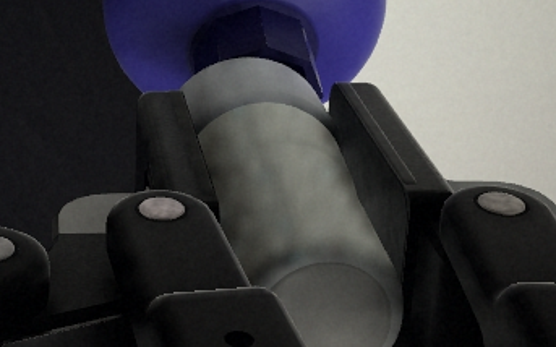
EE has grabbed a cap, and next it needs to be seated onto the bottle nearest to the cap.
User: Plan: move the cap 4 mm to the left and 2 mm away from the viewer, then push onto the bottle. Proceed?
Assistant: Not yet. That move goes the wrong way. Tilt the cap's tail end 6° to the left and 18° away from the viewer, pivoting on its leading end. Move the cap 4 mm to the right and 2 mm away from the viewer. Then push it straight on.
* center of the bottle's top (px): x=260, y=95
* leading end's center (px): x=242, y=133
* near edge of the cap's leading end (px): x=225, y=58
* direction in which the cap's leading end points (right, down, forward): [-0.03, -0.32, 0.95]
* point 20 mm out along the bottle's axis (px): x=277, y=184
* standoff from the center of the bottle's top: 11 mm
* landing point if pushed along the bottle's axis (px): x=235, y=88
